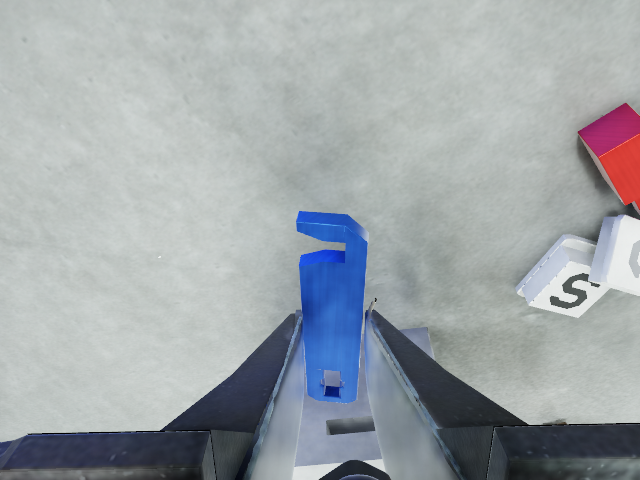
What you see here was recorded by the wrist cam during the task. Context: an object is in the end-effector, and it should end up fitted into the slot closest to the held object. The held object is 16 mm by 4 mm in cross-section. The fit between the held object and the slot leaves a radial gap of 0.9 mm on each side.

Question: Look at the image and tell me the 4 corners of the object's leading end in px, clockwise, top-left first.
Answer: [313, 389], [352, 393], [352, 404], [311, 400]
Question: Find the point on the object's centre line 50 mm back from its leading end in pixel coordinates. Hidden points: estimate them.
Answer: [332, 297]
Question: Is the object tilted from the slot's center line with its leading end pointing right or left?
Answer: Left
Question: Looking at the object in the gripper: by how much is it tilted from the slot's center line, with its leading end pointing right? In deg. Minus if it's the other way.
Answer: -7
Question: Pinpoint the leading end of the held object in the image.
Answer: [332, 396]
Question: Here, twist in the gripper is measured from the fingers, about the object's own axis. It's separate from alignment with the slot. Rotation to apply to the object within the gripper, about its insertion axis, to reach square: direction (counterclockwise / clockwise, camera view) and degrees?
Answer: counterclockwise, 8°
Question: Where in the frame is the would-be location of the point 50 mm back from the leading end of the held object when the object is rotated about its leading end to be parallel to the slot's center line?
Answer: [309, 293]
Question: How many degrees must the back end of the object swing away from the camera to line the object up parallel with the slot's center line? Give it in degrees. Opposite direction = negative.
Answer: +3
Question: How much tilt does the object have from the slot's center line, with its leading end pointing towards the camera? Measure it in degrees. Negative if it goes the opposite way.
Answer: -3
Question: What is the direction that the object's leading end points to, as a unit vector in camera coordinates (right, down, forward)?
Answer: [0.02, 0.72, 0.69]
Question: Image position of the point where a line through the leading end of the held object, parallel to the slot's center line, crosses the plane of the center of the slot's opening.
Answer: [339, 426]
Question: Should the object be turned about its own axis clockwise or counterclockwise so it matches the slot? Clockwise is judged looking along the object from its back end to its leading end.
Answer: Counterclockwise
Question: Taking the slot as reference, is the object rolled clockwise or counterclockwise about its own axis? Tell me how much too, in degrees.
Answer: Clockwise, 9 deg
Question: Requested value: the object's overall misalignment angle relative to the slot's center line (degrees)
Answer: 7 deg
